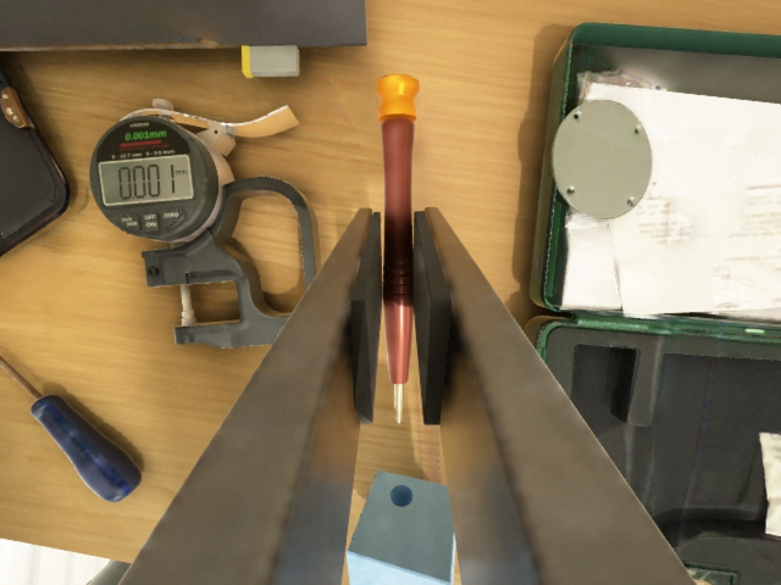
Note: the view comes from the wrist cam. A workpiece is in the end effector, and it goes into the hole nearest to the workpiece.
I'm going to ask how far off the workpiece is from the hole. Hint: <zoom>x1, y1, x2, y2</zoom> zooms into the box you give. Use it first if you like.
<zoom>330, 330, 520, 520</zoom>
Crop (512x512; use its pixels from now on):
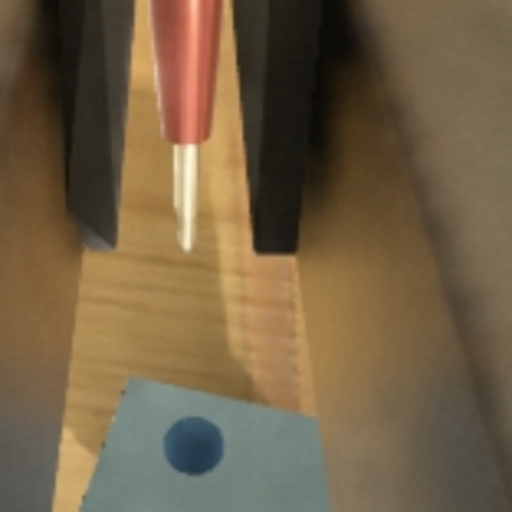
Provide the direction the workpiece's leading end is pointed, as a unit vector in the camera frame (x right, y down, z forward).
[0.01, 0.96, 0.29]
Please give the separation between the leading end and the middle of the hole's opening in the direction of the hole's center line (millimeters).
31.5 mm
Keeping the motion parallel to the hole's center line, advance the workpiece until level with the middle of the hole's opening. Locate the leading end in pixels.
(192, 425)
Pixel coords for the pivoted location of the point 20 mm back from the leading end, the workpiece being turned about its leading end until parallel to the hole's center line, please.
(183, 129)
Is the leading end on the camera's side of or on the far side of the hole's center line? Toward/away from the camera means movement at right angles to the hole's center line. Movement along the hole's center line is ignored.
Far side
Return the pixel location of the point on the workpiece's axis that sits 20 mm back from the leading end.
(186, 127)
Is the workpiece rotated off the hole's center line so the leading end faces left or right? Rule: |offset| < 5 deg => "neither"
neither
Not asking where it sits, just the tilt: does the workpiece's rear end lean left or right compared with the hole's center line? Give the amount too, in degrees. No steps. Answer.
Right, 1 deg
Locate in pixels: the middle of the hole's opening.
(194, 444)
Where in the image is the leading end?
(187, 254)
